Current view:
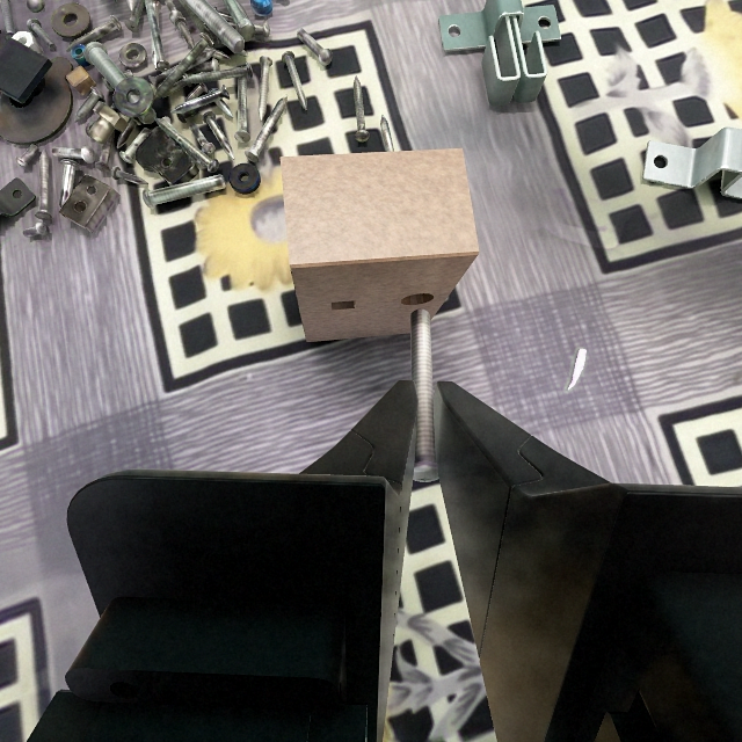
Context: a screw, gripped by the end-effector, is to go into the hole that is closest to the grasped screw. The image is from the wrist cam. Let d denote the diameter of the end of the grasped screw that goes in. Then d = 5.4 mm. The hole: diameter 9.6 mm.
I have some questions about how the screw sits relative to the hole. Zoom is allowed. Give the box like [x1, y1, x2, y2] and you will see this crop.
[360, 270, 520, 430]
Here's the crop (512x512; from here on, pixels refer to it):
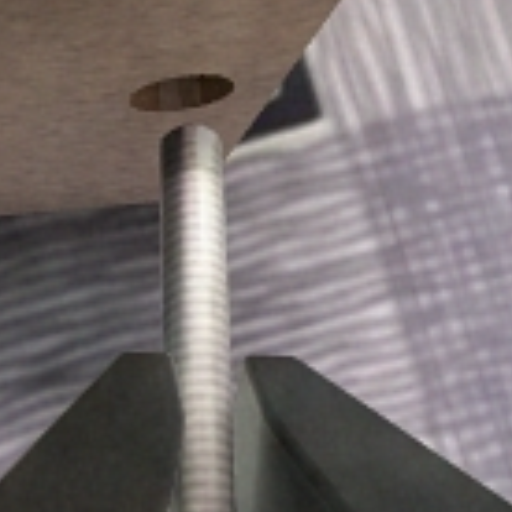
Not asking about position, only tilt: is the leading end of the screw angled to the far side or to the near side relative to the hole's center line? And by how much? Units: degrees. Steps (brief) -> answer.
If it were straight, the screw would be seen about 74° from end-on
It's seen about 51° from end-on
Its back end leans 74 - 51 = 23° to the near side, so its leading end points to the far side
=> far side, 23°
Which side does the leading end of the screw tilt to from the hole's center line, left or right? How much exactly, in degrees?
right, 5°
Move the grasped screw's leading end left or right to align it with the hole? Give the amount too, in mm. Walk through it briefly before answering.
Leading end at (189, 138), hole at (181, 93)
Gap along the axis ≈ 4.2 mm
Pushed straight in, it lands at (183, 93)
Its miss has a component of 2.7 px right
Scale that way ≈ 11.24 px/mm
Offset = 2.7 / 11.24 = 0.2 mm
=> left, 0.2 mm
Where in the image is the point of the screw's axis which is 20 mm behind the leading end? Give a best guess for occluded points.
(195, 329)
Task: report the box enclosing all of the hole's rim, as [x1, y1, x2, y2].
[126, 74, 235, 111]
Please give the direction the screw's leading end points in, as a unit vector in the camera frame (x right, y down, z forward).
[0.03, -0.85, 0.53]
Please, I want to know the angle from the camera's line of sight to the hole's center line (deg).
72°
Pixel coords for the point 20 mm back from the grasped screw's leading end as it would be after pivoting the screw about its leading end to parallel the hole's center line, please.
(219, 359)
